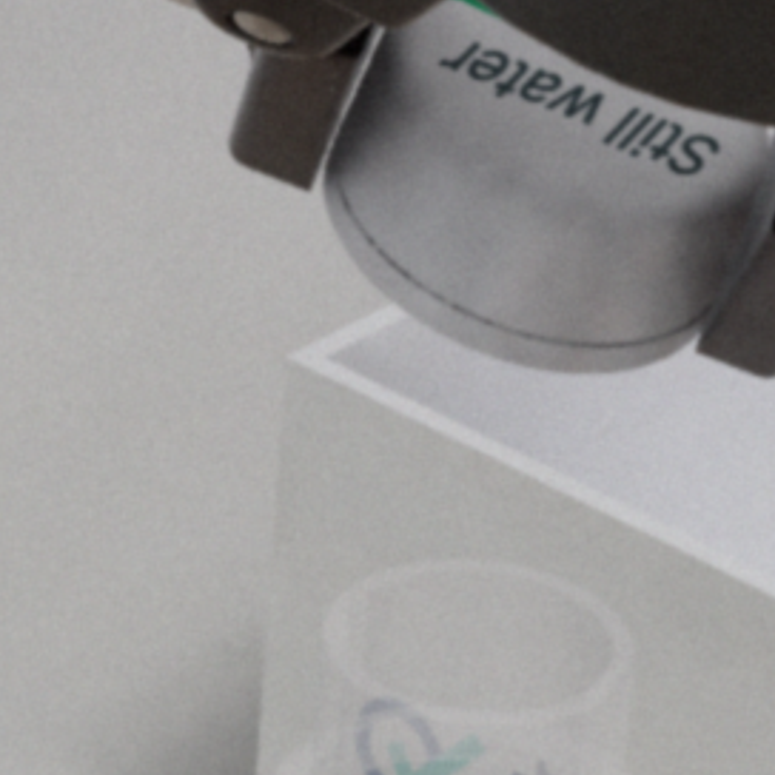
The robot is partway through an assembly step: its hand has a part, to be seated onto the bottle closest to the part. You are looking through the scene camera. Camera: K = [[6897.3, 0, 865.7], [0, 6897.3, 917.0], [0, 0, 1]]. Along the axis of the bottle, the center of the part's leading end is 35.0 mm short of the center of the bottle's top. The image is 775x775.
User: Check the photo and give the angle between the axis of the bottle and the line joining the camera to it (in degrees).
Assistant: 58
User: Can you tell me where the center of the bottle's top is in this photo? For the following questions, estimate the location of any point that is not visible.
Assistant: (478, 638)
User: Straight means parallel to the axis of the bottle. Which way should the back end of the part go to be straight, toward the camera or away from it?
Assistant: Away from the camera, by 9°.
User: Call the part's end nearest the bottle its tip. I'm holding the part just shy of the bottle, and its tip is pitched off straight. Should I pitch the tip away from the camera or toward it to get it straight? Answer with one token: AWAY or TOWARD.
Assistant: TOWARD
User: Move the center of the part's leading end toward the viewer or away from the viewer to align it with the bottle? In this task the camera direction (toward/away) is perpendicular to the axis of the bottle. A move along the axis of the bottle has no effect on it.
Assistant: Toward
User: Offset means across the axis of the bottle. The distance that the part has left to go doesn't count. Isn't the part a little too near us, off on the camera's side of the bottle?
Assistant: No
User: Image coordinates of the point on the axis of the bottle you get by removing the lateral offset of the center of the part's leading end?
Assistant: (514, 261)
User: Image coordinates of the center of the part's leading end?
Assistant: (520, 234)
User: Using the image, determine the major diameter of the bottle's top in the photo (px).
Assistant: 312
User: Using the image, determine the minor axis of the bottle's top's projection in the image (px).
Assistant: 165
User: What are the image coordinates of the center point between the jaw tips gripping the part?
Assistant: (547, 165)
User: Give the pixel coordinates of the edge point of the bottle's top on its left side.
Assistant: (320, 623)
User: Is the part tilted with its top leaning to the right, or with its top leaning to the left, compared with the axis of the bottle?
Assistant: Right
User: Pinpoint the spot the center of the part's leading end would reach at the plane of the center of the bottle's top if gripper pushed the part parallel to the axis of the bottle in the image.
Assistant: (484, 610)
